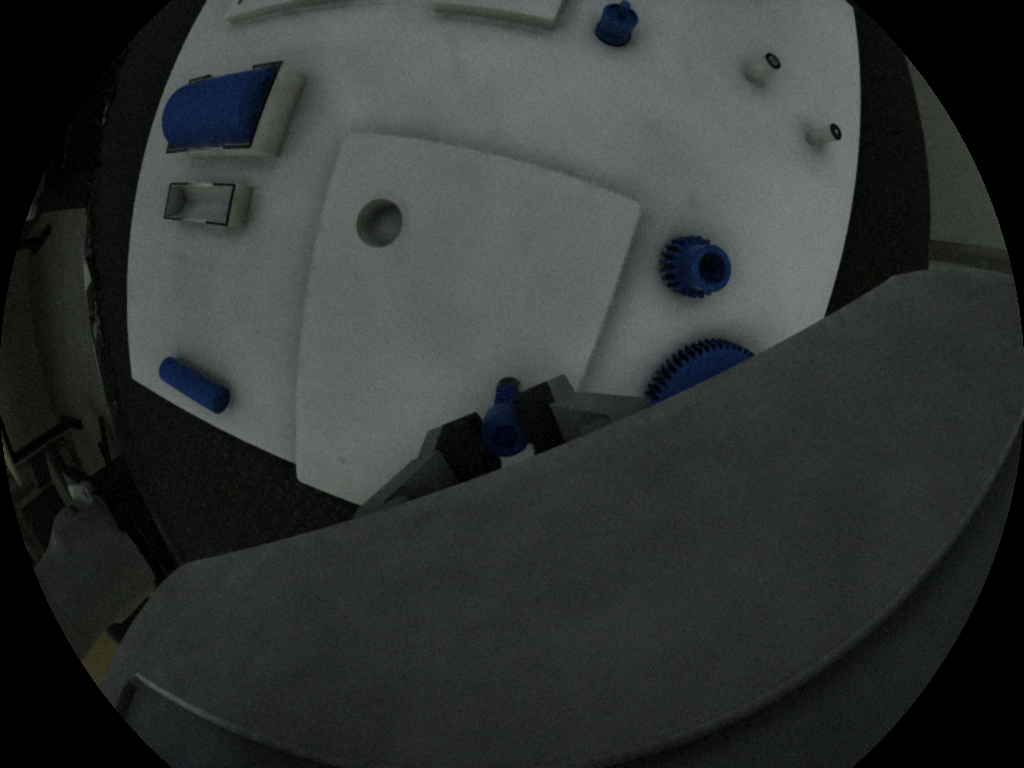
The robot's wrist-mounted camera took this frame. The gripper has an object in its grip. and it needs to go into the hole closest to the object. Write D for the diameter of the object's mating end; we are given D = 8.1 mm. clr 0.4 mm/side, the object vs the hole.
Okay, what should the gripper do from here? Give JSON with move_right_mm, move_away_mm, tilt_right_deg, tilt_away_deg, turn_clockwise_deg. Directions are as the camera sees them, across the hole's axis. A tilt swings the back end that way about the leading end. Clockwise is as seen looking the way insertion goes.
{"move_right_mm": 0.3, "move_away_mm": 0.9, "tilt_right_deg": 0, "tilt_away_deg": -1, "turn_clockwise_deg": 0}
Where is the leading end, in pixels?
(508, 394)
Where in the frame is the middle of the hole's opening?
(509, 389)
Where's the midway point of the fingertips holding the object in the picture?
(507, 422)
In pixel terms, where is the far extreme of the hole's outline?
(508, 401)
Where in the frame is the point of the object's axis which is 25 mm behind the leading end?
(505, 431)
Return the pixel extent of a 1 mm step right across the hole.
2.9
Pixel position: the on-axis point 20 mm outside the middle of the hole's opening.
(507, 413)
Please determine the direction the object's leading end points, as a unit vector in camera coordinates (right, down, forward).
[0.02, -0.36, 0.93]
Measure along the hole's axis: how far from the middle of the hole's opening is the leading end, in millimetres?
6.8 mm
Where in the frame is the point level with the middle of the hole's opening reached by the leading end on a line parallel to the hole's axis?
(508, 387)
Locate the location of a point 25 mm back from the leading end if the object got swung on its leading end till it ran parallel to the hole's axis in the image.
(504, 429)
